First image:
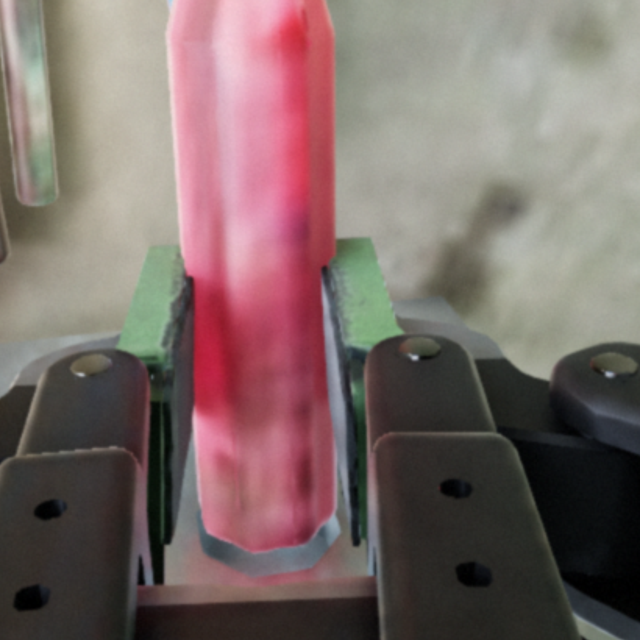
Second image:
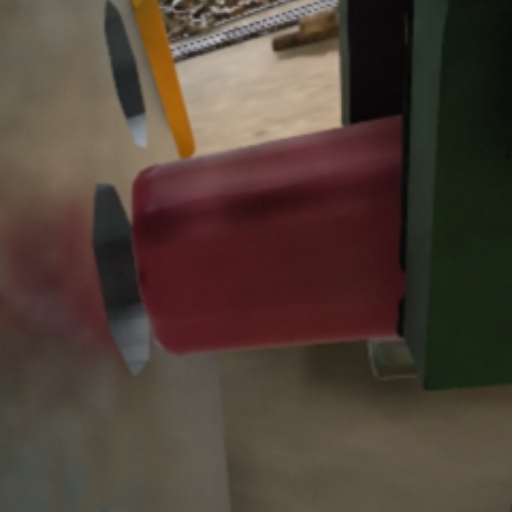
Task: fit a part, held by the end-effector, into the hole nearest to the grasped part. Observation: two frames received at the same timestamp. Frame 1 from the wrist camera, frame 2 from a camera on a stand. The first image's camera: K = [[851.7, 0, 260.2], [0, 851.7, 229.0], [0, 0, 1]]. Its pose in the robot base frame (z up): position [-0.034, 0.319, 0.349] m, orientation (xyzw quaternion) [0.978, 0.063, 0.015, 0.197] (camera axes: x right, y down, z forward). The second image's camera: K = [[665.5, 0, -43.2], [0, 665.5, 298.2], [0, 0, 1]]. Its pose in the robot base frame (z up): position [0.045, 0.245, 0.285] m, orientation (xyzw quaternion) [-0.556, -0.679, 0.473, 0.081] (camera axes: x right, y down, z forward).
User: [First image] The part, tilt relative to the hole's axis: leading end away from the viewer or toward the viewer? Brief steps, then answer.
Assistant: If it were straight, the part would be seen about 49° from end-on
It's seen about 52° from end-on
Its tail end leans 52 - 49 = 3° away from the viewer, so its leading end points toward the viewer
Answer: toward
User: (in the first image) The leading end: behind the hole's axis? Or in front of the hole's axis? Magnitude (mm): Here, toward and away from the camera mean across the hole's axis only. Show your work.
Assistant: The first image: leading end at [267, 514], hole at [267, 522]
The second image: leading end at [145, 263], hole at [123, 276]
Let g be the gap along the axis, d the offset away from the first image's camera, and s the offset to the right in the first image
s ≈ 0.1 mm
In the first image it looks 1.3 mm out along the axis: 0.75 g + 0.67 d = 1.3
In the second image it looks -1.2 mm across the axis (down is positive): 0.79 d + 0.62 s = -1.2
Solving: g = 3.2 mm, d = -1.6 mm
Answer: in front, 1.6 mm
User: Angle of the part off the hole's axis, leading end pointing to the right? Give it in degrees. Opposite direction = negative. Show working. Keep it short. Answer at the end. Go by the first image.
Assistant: Leading end at [267, 514]
50 mm back along its center line: [254, 238]
If it were straight, that would be at [262, 246]
The difference has a component of 8.0 px to the left
At about 6.68 px/mm, that's 8.0 / 6.68 = 1.2 mm
Its tail end leans asin(1.2 / 50) = 1° that way, so its leading end points to the right
Answer: 1
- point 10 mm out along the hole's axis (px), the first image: [266, 475]
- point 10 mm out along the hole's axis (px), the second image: [205, 261]
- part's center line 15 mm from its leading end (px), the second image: [278, 242]
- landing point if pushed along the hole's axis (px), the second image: [120, 267]
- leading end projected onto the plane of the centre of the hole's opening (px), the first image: [267, 528]
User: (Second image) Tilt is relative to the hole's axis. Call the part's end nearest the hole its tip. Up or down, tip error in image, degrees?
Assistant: Up 2°
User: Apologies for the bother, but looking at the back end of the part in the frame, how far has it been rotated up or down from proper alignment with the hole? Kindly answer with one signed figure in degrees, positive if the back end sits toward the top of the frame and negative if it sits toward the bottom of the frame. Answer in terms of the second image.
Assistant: -2°
